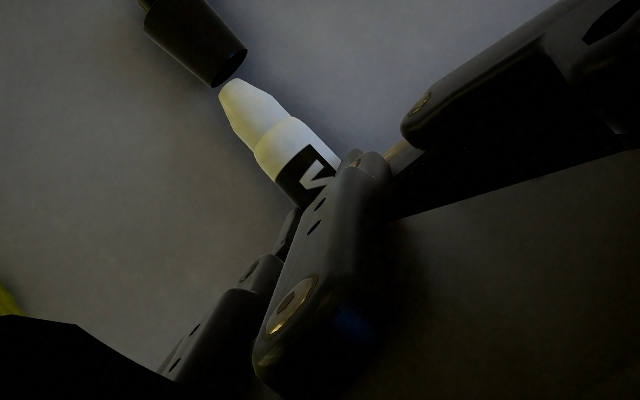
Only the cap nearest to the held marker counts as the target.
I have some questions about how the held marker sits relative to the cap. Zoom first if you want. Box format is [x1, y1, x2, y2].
[160, 30, 360, 230]
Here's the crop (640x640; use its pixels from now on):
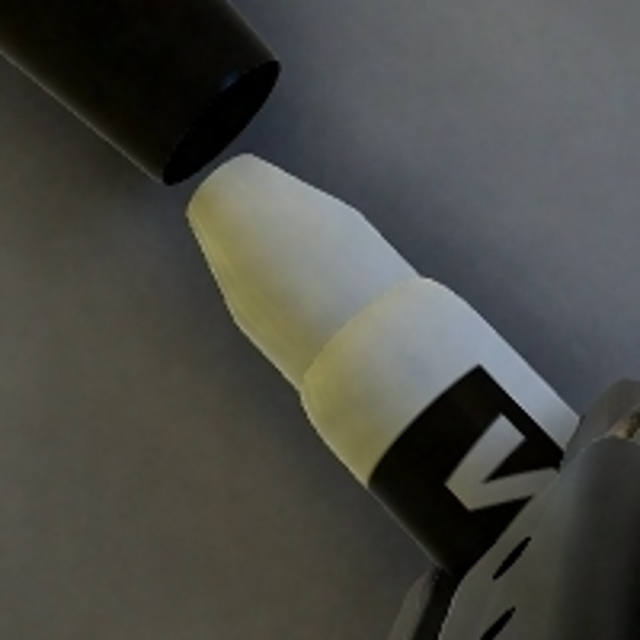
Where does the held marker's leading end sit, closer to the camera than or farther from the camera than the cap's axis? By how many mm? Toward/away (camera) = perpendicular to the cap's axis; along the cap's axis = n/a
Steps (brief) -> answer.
Leading end at (222, 188), cap at (219, 121)
Gap along the axis ≈ 4.7 mm
Pushed straight in, it lands at (183, 150)
Its miss has a component of 5.9 px closer to the camera
Scale that way ≈ 2.93 px/mm
Offset = 5.9 / 2.93 = 2.0 mm
So: closer, 2.0 mm
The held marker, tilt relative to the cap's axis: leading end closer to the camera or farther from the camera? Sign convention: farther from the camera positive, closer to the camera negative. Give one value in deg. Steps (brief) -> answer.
If it were straight, the held marker would be seen about 77° from end-on
It's seen about 68° from end-on
Its tail end leans 77 - 68 = 9° closer to the camera, so its leading end points farther from the camera
So: 9
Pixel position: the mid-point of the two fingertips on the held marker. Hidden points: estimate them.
(597, 561)
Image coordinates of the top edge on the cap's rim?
(276, 60)
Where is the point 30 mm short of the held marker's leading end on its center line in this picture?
(453, 434)
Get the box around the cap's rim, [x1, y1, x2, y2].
[160, 58, 277, 182]
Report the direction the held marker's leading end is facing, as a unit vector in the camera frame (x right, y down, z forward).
[-0.68, -0.73, 0.12]
